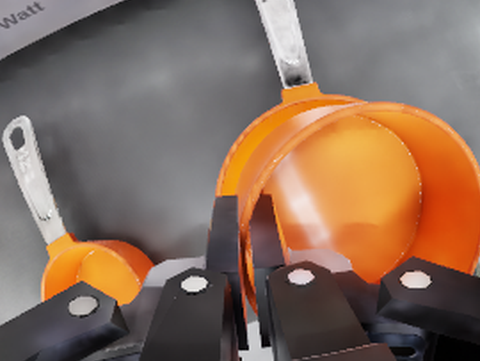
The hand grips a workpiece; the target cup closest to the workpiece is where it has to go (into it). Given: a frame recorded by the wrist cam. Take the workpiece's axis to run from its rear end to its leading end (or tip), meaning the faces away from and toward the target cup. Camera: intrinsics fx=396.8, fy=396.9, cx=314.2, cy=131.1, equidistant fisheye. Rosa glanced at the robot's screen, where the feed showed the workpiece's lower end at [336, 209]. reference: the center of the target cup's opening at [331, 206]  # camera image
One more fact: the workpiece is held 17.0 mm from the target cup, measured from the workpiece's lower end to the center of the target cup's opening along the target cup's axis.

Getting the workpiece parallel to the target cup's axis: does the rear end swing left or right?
Left

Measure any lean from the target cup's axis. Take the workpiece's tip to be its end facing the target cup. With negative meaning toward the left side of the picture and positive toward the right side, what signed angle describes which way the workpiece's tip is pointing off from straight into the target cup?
-10°

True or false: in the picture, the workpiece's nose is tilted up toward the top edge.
True

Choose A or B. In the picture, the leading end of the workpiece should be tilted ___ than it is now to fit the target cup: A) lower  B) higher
A
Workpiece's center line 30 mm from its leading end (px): [373, 239]
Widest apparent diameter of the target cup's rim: 214 px
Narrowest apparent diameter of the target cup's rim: 210 px
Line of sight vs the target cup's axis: 9 deg
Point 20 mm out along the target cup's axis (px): [340, 206]
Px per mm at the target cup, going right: 2.6
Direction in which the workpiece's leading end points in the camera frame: [-0.28, -0.09, 0.96]
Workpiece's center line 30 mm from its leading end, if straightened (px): [356, 210]
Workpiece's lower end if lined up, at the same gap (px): [339, 206]
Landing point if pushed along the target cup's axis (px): [328, 209]
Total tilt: 18 deg
